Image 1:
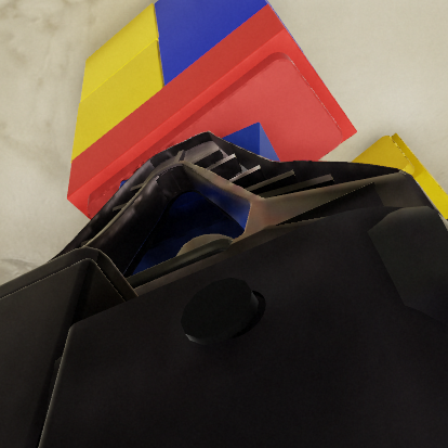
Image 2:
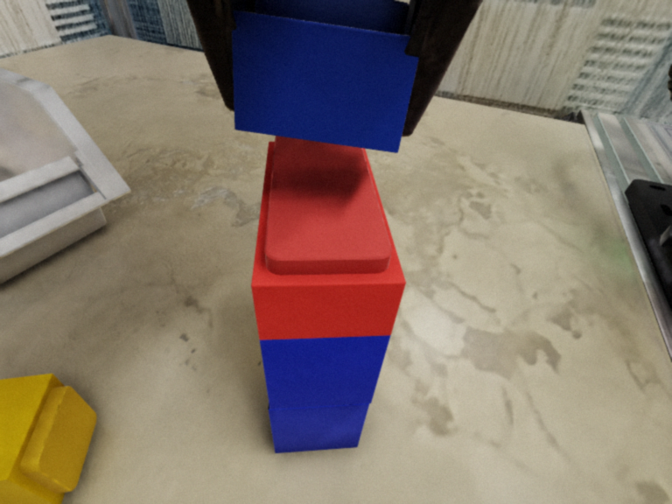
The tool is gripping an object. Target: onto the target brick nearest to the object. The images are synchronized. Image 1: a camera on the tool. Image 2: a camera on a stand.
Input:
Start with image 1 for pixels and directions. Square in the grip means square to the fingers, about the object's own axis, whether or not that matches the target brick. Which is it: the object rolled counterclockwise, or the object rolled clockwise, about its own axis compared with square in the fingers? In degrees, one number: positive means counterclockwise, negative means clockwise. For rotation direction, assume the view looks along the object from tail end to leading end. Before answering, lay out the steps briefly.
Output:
Across its leading end, its midline runs from (159, 237) to (292, 184)
Square in the fingers, that would run from (159, 237) to (292, 184)
So it's rolled about 0°
Answer: 0

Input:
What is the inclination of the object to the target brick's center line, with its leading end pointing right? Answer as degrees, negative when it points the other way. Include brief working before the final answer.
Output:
Leading end at (223, 211)
10 mm back along its center line: (220, 240)
If it were straight, that would be at (229, 239)
The difference has a component of 9.0 px left
At about 4.99 px/mm, that's 9.0 / 4.99 = 1.8 mm
Its tail end leans asin(1.8 / 10) = 10° that way, so its leading end points right
Answer: 10

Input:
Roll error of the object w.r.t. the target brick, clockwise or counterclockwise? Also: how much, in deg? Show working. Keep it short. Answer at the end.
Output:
Across its leading end, its midline runs from (159, 237) to (292, 184)
Matched to the target brick, that would run from (166, 245) to (286, 174)
So it's rolled about 9° clockwise
Answer: clockwise, 9°

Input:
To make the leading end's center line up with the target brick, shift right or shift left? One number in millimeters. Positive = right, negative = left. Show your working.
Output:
Leading end at (223, 211), target brick at (213, 175)
Gap along the axis ≈ 15.5 mm
Pushed straight on, it lands at (214, 175)
Its miss has a component of 1.2 px right
Scale that way ≈ 4.29 px/mm
Offset = 1.2 / 4.29 = 0.3 mm
Answer: -0.3
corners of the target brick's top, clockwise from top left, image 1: (80, 210), (286, 52), (349, 140), (154, 276)
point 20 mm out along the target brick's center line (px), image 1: (224, 223)
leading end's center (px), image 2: (324, 122)
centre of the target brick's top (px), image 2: (322, 180)
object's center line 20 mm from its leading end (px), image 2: (334, 20)
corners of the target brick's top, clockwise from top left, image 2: (275, 131), (358, 132), (396, 258), (262, 259)
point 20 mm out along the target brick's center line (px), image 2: (325, 102)
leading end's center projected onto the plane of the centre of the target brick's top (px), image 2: (321, 181)

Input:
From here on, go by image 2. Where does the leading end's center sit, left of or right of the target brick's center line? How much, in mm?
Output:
left, 0.1 mm
